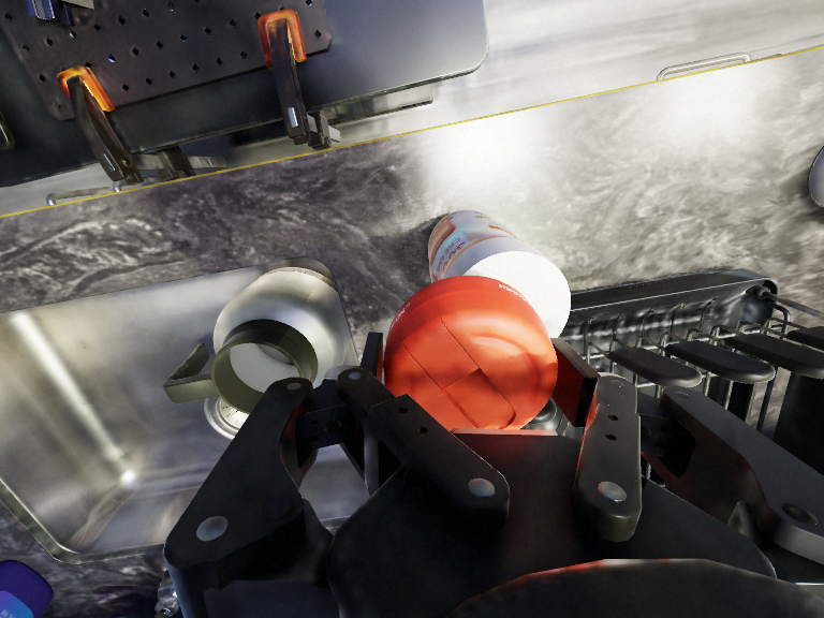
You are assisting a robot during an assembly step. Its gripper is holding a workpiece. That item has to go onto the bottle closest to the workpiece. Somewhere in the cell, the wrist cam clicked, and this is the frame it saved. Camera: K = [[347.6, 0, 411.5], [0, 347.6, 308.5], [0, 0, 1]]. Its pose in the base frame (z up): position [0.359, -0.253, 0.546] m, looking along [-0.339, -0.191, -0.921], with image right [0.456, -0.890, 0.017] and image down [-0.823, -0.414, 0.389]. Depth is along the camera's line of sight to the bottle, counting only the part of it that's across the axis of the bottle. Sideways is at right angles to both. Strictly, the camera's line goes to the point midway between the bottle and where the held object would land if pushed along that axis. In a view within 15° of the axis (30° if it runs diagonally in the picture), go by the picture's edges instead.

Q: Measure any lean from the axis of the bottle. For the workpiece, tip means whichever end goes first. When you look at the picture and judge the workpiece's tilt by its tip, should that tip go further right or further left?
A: The tip should go further left.
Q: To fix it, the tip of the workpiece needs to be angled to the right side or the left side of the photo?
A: It needs to be angled to the left side.
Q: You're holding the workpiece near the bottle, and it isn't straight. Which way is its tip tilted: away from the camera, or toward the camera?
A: toward
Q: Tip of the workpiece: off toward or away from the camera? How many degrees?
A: Toward, 6°
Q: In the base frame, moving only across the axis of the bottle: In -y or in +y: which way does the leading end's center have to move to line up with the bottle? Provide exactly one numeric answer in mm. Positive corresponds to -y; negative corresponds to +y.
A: 20.1
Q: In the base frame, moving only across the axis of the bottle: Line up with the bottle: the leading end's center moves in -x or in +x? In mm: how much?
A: 19.5 mm +x
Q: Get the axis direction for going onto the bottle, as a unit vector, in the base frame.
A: [0.00, 0.00, -1.00]
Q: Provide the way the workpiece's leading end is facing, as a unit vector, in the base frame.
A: [0.11, 0.04, -0.99]
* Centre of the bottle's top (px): (507, 313)
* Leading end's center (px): (461, 345)
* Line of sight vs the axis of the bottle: 29 degrees
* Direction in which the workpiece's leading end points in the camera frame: [-0.01, -0.49, 0.87]
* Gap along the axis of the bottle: 19.3 mm
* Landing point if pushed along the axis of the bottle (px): (456, 328)
